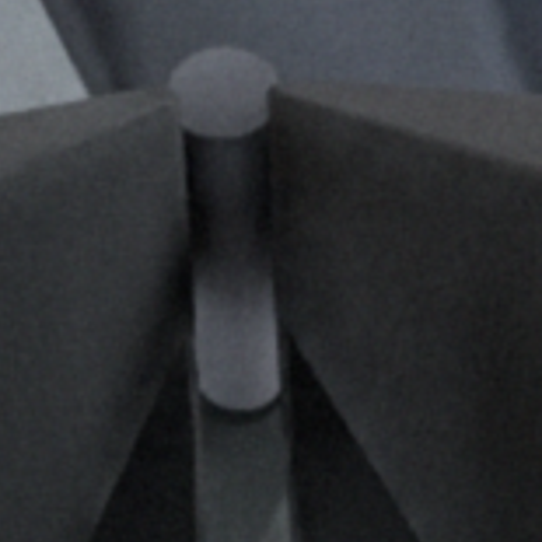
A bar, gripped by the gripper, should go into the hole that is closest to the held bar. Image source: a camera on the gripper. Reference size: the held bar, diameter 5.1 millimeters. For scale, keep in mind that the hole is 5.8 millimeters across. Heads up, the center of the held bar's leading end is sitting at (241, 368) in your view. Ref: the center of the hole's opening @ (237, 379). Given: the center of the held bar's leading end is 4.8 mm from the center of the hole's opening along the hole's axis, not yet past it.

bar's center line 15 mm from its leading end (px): (231, 226)
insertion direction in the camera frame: [0.06, 0.60, 0.80]
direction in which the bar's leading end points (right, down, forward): [0.05, 0.61, 0.79]
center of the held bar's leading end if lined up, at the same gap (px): (233, 341)
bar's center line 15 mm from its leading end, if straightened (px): (228, 230)
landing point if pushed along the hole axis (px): (245, 406)
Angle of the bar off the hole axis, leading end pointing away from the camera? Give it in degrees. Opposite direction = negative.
-1
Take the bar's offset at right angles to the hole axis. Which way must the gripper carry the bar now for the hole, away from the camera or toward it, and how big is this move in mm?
Away from the camera, 2 mm.
